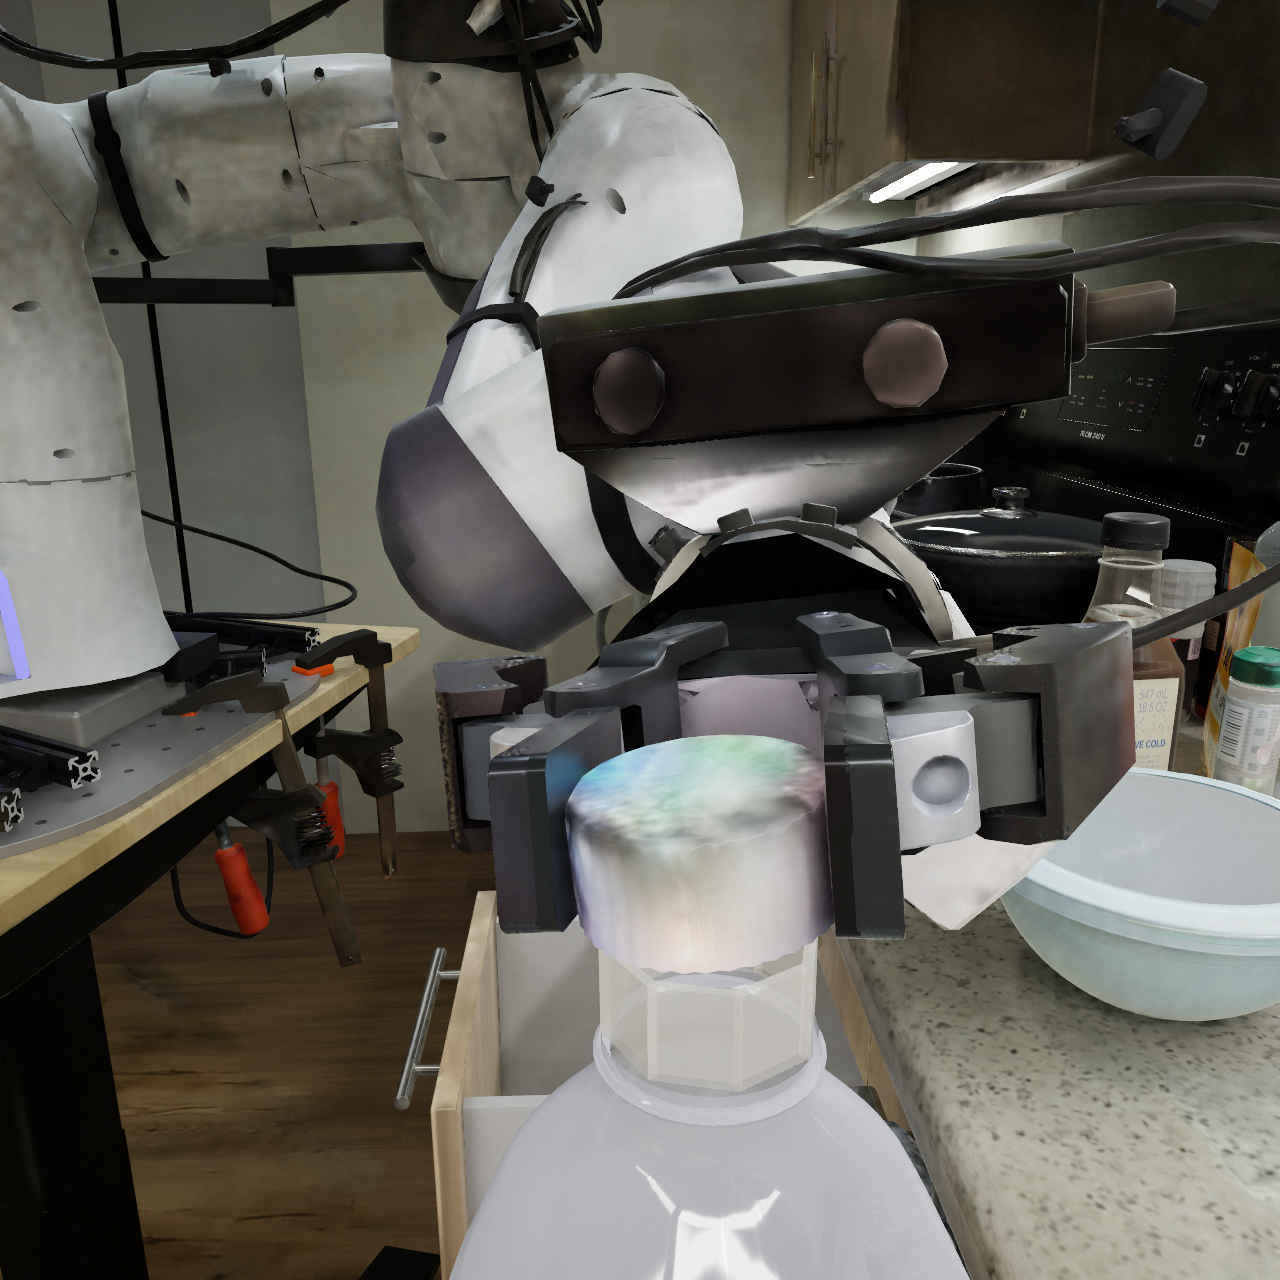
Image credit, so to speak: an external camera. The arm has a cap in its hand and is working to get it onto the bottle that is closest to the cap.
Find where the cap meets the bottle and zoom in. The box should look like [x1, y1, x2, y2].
[480, 690, 910, 1120]
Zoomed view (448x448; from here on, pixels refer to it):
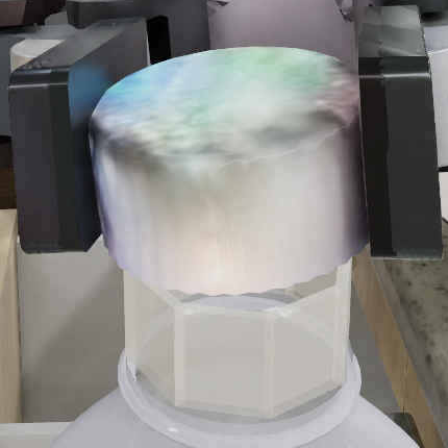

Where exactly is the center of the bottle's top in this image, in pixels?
(239, 252)

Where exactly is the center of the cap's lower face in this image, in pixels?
(242, 217)

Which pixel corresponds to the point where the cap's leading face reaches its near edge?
(241, 297)

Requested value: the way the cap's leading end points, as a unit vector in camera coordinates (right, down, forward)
[0.13, 0.96, 0.26]

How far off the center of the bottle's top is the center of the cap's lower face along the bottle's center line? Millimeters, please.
4.5 mm

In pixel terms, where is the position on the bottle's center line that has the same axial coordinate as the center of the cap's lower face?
(239, 219)

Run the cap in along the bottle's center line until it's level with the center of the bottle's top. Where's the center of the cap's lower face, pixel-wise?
(242, 251)

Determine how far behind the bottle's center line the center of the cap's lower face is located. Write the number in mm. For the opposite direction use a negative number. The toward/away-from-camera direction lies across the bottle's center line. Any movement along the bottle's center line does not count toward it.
0.4

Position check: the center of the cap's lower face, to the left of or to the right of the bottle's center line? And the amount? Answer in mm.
0.3 mm right

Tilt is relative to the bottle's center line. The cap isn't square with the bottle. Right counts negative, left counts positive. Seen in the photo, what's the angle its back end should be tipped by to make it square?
-6.8°
